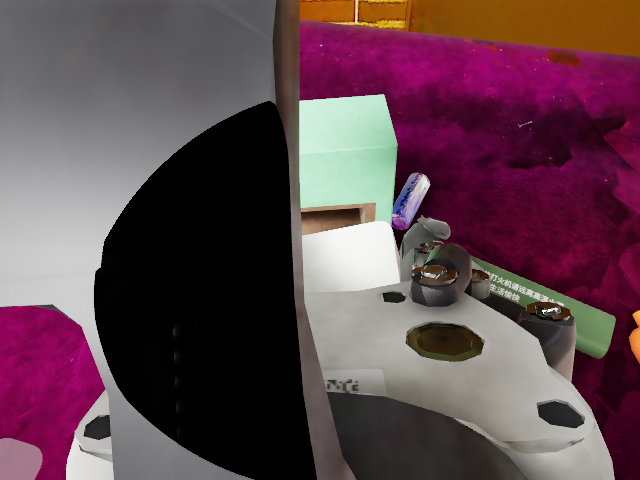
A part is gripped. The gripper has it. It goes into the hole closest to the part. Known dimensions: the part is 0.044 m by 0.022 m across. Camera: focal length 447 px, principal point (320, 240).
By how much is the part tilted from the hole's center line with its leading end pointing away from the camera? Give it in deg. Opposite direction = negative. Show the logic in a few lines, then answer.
If it were straight, the part would be seen about 47° from end-on
It's seen about 56° from end-on
Its back end leans 56 - 47 = 9° farther from the camera, so its leading end points closer to the camera
=> -9
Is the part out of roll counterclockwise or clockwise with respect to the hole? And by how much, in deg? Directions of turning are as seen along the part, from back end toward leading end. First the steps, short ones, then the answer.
Across its leading end, its midline runs from (297, 251) to (390, 234)
Matched to the hole, that would run from (294, 246) to (390, 240)
So it's rolled about 13° counterclockwise
=> Counterclockwise, 13°
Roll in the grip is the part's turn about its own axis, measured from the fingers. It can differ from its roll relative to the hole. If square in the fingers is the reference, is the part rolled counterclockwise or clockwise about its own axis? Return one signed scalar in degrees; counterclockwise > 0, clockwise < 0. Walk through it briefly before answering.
Across its leading end, its midline runs from (297, 251) to (390, 234)
Square in the fingers, that would run from (294, 246) to (390, 239)
So it's rolled about 11° counterclockwise
=> +11
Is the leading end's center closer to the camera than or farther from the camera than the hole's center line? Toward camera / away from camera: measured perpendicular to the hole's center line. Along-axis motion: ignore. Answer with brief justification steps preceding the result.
Leading end at (342, 243), hole at (317, 228)
Gap along the axis ≈ 23.9 mm
Pushed straight in, it lands at (338, 204)
Its miss has a component of 21.8 px closer to the camera
Scale that way ≈ 1.54 px/mm
Offset = 21.8 / 1.54 = 14.2 mm
=> Closer
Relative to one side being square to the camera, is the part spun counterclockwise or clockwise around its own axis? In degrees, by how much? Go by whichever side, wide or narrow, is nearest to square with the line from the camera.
Counterclockwise, 11°
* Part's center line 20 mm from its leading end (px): (345, 284)
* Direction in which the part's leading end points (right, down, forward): [-0.03, -0.82, 0.57]
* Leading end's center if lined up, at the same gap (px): (319, 266)
